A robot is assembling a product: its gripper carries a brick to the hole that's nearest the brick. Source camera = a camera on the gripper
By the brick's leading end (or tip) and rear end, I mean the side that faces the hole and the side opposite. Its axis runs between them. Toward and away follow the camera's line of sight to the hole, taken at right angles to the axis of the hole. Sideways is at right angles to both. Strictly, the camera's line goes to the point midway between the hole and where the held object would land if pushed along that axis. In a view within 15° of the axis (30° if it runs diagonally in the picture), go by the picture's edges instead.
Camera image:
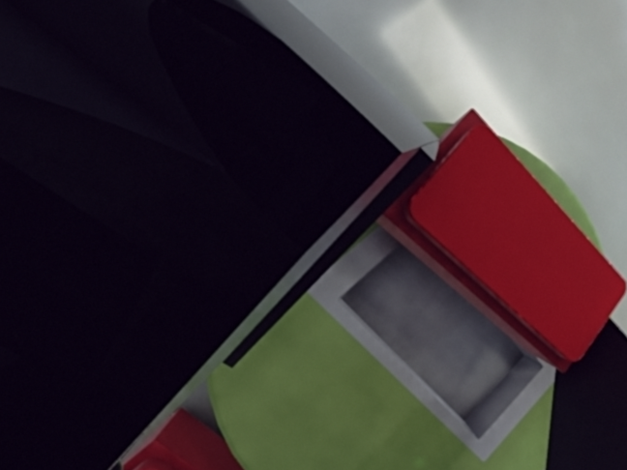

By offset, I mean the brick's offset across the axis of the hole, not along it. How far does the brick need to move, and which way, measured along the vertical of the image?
29 mm toward the bottom
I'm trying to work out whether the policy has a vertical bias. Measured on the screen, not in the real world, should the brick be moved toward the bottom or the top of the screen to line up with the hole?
Bottom
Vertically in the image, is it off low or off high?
High
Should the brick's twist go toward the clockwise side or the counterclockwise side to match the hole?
clockwise
